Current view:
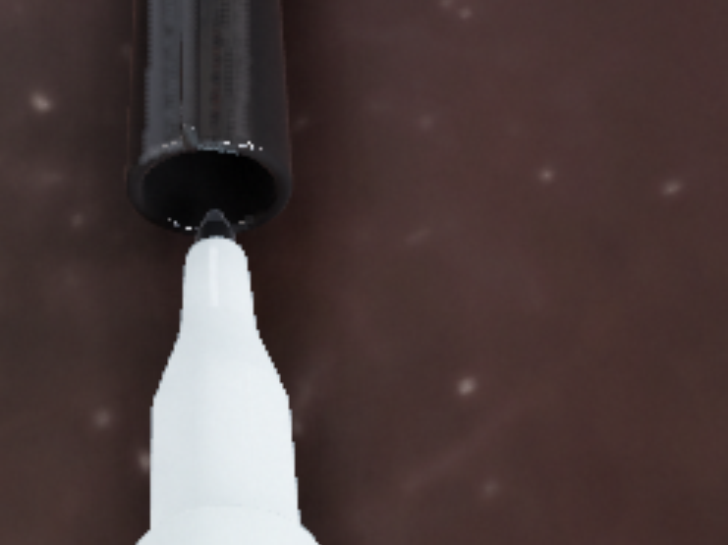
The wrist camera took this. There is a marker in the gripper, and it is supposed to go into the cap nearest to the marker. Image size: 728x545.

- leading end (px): [214, 212]
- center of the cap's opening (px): [209, 193]
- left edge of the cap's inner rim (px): [141, 193]
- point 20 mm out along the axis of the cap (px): [211, 459]
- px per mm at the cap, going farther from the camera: 8.6
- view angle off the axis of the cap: 55°

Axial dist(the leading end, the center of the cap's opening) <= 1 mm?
yes
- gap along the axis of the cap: 0.1 mm
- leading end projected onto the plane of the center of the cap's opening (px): [214, 212]

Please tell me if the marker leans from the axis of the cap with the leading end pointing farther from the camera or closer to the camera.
farther

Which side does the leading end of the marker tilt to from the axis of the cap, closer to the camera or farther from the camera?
farther

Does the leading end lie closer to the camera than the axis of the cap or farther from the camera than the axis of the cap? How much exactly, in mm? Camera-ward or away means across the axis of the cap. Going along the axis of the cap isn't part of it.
farther, 2.2 mm

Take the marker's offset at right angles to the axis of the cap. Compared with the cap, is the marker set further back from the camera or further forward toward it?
Further back
